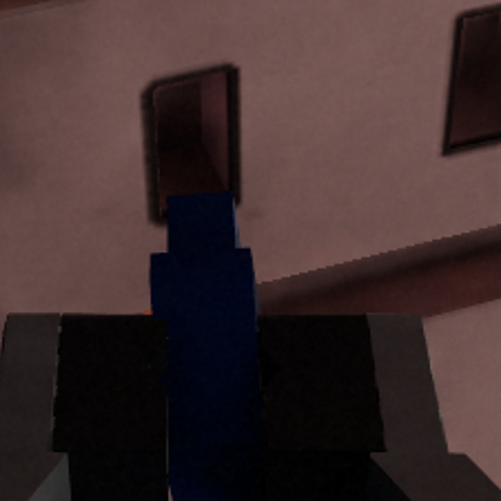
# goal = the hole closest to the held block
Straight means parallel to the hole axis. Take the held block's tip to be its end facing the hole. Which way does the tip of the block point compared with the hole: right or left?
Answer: Right
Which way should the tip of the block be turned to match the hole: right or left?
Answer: Left
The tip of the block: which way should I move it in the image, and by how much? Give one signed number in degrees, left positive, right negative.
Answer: 15.9°
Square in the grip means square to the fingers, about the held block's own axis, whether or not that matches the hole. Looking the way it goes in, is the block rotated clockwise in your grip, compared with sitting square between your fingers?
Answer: No
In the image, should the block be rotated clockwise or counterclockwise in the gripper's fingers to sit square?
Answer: clockwise
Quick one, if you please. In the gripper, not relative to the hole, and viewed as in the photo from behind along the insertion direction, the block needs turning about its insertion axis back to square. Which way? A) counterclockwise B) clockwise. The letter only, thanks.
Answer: B
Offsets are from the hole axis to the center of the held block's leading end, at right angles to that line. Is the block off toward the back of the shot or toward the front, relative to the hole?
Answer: Toward the front
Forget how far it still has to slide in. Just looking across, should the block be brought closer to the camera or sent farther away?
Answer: farther away
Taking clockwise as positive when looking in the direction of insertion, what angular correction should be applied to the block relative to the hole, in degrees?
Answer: 5.7°
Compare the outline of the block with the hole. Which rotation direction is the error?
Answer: Counterclockwise
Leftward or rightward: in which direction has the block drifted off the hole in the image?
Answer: Leftward
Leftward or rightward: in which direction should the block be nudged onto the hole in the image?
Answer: Rightward
